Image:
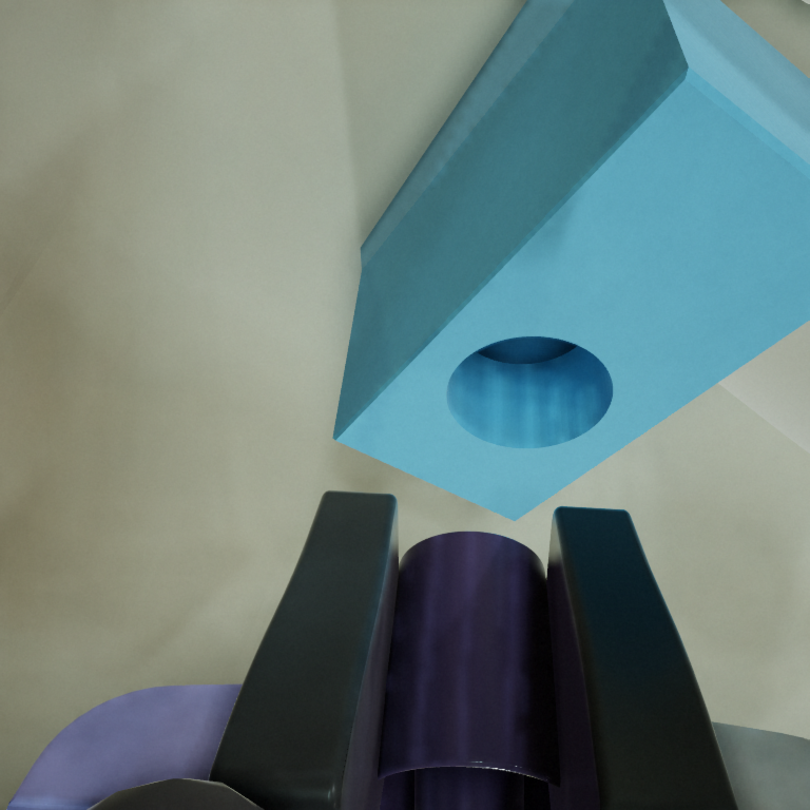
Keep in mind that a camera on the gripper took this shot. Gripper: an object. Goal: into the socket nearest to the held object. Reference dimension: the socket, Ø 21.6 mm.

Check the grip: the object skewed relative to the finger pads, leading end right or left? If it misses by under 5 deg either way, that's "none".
none

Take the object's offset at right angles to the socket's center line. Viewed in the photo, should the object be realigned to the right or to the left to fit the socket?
Right

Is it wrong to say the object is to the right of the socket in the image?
Yes

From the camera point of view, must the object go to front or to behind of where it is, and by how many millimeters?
To behind, 3 mm

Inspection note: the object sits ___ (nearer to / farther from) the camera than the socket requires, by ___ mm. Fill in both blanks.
Nearer to, 3 mm
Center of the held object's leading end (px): (471, 570)
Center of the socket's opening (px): (528, 396)
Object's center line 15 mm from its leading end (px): (469, 711)
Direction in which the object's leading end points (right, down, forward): [0.07, -0.72, 0.69]
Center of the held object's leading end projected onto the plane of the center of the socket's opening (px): (474, 382)
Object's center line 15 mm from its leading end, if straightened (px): (468, 713)
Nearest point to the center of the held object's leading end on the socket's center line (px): (537, 585)
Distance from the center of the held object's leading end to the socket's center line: 8 mm
